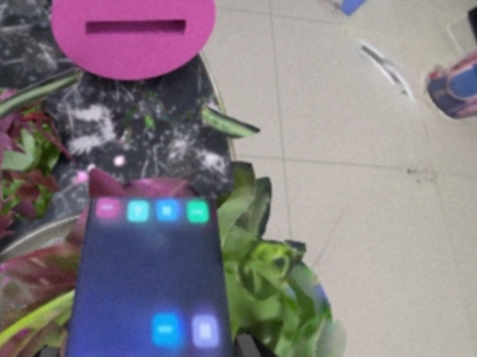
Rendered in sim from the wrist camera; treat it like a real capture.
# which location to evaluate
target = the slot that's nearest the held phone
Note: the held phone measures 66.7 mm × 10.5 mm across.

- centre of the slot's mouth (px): (137, 29)
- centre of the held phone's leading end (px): (153, 199)
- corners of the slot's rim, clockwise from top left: (84, 21), (187, 19), (183, 35), (86, 38)
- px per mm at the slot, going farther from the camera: 1.0
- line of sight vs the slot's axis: 42°
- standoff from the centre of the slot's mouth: 117.9 mm
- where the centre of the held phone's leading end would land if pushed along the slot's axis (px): (132, 46)
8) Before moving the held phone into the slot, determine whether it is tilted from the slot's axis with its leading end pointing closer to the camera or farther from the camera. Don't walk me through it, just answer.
farther
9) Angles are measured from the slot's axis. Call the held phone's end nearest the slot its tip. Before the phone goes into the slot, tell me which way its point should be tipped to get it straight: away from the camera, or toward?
Toward
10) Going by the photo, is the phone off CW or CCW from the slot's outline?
It's off 3° CCW.
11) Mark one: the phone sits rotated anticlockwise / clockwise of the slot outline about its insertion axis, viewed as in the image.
anticlockwise
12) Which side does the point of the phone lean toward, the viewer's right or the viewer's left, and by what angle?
The viewer's right, 8°
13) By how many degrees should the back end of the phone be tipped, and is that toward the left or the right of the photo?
8°, toward the right.
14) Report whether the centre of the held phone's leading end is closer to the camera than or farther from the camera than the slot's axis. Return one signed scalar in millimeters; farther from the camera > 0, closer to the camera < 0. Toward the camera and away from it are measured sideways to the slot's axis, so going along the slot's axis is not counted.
16.6
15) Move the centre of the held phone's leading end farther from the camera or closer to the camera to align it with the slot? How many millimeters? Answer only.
closer, 16.6 mm
